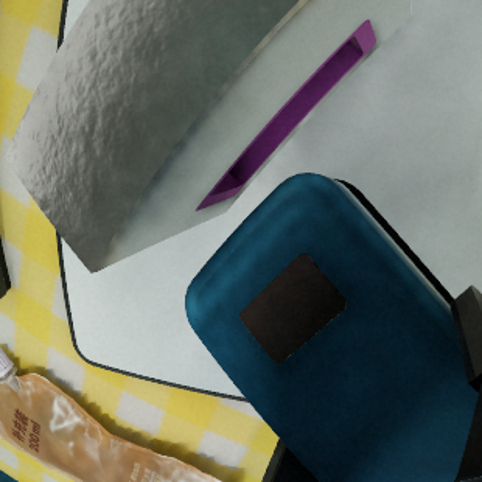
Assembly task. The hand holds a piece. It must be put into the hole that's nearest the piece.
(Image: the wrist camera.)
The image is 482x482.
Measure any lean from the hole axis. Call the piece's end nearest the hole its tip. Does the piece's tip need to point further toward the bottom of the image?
Yes
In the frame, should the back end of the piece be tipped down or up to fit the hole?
up
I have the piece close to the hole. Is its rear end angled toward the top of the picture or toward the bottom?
Bottom
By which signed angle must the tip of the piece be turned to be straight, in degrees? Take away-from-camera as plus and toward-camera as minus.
-12°
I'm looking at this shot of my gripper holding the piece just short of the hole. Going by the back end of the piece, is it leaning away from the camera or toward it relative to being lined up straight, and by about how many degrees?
Toward the camera, 12°
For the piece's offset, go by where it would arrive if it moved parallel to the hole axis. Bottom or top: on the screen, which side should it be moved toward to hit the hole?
top
